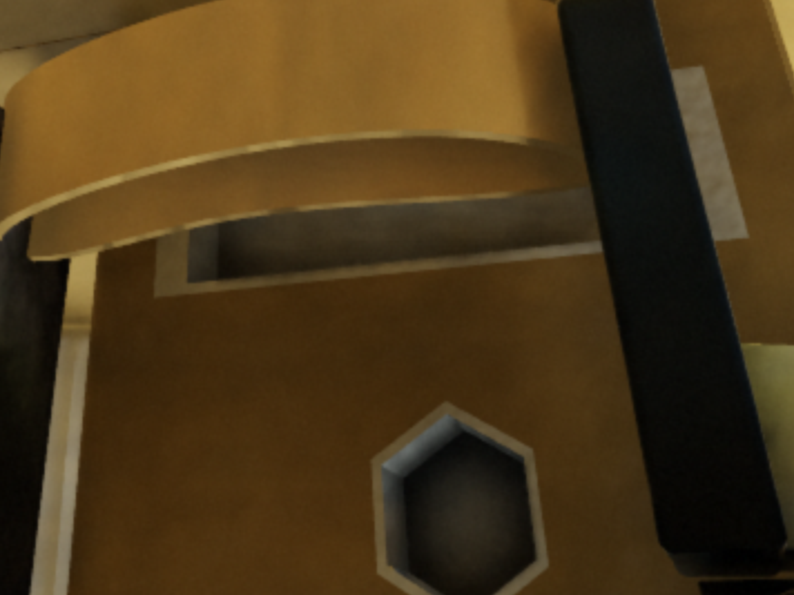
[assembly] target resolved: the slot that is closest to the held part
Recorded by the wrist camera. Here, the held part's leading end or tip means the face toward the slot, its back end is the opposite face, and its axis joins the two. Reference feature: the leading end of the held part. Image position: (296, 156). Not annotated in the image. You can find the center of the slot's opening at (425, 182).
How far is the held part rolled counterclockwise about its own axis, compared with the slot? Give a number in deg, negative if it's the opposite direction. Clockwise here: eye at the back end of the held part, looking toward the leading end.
1
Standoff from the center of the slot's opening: 33.2 mm
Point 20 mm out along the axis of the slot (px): (385, 119)
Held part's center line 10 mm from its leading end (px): (261, 115)
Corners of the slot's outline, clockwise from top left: (192, 143), (668, 80), (705, 230), (186, 283)
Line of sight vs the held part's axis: 26°
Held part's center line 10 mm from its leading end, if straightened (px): (261, 115)
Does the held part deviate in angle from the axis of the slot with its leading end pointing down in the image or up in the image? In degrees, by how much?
0°
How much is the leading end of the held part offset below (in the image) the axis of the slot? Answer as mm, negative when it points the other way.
7.9
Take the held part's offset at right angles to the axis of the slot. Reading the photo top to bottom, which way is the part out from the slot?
Toward the bottom
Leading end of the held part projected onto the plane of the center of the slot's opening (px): (381, 257)
